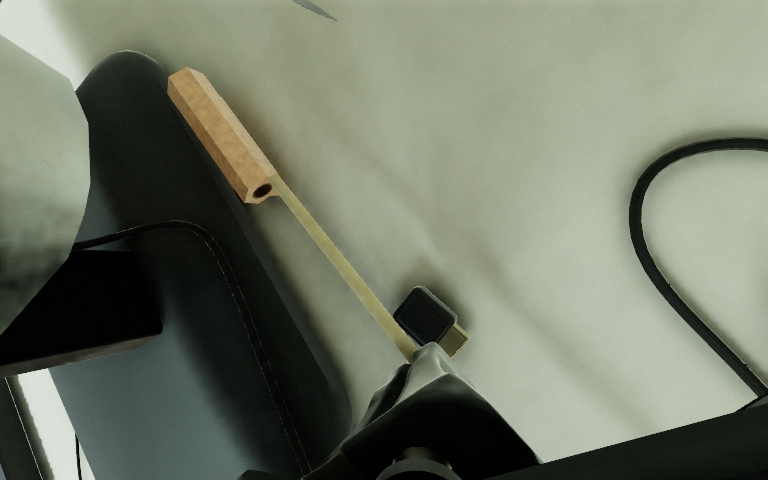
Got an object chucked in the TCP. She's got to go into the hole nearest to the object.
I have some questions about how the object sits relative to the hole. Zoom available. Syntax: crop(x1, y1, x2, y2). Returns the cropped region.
crop(230, 130, 340, 240)
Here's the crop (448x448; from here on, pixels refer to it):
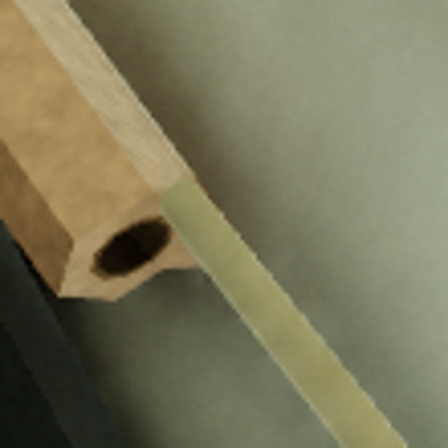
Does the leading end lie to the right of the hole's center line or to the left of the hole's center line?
Right
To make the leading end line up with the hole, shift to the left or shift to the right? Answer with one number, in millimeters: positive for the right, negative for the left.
-6
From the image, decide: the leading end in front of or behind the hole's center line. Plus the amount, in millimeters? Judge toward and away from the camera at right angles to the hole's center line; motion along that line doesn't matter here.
In front, 5 mm
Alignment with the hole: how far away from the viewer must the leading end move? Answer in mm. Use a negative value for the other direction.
5
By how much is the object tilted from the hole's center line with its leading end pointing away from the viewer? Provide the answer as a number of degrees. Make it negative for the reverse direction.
6
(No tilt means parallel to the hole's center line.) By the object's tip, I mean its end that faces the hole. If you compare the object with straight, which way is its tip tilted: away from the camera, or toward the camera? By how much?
Away from the camera, 6 degrees
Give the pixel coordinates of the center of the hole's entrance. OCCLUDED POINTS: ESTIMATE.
[133, 248]
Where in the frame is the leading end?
[177, 196]
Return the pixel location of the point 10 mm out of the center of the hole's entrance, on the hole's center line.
[189, 326]
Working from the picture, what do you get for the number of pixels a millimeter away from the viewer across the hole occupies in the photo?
4.9
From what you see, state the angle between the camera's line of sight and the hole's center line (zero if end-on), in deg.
63°
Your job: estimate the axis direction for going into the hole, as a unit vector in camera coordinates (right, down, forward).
[-0.60, -0.77, 0.22]
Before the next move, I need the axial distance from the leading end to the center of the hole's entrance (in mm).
1 mm
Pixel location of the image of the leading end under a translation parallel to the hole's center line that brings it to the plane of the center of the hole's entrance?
[173, 191]
